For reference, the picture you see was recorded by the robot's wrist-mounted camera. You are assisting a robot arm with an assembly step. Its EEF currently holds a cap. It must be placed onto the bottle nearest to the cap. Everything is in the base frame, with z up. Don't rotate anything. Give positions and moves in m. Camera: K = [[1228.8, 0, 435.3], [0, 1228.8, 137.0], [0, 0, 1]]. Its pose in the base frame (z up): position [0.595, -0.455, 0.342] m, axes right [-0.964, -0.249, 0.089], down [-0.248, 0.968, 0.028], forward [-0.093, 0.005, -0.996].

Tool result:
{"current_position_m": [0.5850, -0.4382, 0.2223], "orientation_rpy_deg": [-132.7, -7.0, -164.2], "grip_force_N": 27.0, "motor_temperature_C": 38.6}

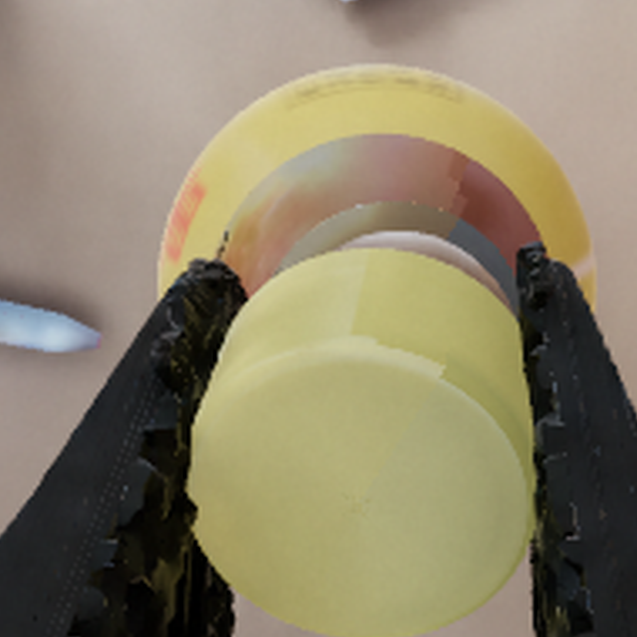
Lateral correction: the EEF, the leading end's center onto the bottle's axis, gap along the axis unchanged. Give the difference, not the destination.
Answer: [-0.0033, 0.0002, 0.0000]
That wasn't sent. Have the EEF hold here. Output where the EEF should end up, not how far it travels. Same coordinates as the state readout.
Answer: [0.5850, -0.4382, 0.2223]
